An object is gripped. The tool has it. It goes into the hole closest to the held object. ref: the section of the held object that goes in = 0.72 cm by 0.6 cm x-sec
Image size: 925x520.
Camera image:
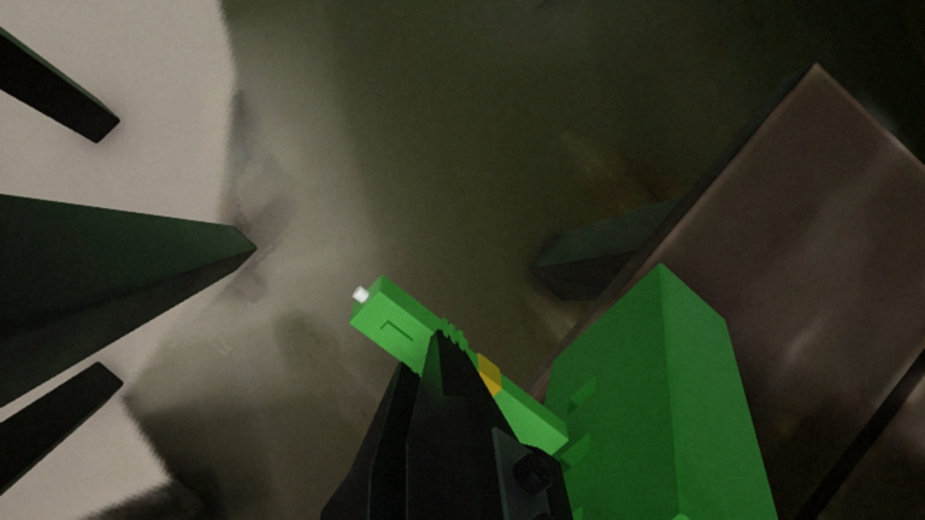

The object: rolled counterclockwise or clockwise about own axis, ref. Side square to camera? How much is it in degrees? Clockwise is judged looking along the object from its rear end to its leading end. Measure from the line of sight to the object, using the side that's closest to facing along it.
clockwise, 26°
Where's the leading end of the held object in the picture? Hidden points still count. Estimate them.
(555, 442)
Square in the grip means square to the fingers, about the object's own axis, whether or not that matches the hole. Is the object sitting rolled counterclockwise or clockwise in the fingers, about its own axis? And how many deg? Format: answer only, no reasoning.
counterclockwise, 3°
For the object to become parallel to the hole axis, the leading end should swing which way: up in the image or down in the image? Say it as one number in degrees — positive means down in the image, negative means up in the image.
3
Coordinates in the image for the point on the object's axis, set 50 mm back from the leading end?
(365, 297)
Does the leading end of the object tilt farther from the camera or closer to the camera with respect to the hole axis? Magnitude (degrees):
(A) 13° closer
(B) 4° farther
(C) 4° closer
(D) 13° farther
D
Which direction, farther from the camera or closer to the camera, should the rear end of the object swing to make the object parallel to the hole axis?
farther
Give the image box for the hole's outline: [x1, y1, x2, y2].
[556, 430, 590, 479]
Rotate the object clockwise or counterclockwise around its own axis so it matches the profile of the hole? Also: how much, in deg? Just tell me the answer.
clockwise, 5°
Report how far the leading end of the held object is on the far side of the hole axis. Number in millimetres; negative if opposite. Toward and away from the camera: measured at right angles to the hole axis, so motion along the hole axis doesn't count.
2.1
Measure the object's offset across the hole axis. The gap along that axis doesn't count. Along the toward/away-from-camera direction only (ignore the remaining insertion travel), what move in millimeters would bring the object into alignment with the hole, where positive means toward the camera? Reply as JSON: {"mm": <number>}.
{"mm": 2.1}
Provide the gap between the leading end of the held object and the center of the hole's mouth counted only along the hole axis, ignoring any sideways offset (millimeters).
3.9 mm
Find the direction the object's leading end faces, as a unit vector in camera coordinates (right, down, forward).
[0.74, 0.60, 0.30]
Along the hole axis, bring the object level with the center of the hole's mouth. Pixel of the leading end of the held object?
(569, 454)
